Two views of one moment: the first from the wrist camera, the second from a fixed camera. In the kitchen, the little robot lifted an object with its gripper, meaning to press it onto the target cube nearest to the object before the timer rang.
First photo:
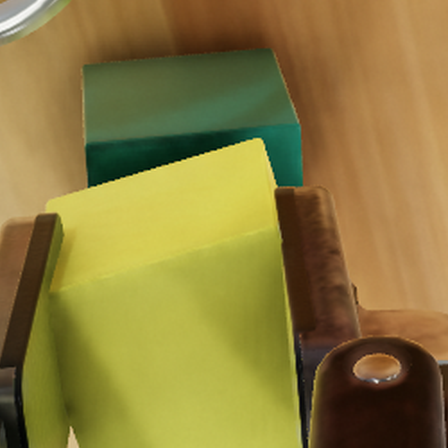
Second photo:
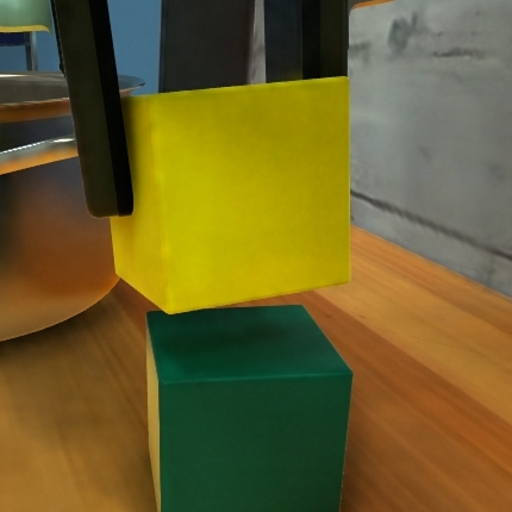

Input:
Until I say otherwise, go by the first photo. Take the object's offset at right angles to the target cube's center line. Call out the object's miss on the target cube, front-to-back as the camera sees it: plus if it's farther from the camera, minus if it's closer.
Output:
-0.9 mm

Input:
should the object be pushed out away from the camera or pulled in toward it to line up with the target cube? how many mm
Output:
pushed out away from the camera, 0.9 mm

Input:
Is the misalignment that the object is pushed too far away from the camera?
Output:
No

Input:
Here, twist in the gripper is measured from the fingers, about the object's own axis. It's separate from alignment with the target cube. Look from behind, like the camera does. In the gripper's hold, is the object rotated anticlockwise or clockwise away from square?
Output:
It's rotated anticlockwise by 11.1 degrees.

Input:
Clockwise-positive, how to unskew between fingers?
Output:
+11.1°

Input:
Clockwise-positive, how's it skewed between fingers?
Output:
-11.1°

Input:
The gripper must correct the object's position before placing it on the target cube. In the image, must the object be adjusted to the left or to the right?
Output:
To the right

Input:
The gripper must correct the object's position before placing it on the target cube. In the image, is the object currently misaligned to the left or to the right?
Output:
To the left

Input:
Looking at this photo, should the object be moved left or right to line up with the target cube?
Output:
It should be moved right.

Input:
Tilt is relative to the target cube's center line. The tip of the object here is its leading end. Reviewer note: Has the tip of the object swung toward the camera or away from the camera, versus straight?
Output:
The tip has swung 5.6° away from the camera.

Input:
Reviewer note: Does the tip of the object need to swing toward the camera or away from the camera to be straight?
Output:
The tip needs to swing 5.6° toward the camera.

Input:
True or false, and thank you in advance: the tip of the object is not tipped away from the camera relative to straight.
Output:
False

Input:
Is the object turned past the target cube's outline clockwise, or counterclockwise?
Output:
counterclockwise

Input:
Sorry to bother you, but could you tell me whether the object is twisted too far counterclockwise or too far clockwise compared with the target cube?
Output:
Counterclockwise

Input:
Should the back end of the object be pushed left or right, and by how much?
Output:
Right, 3.0°
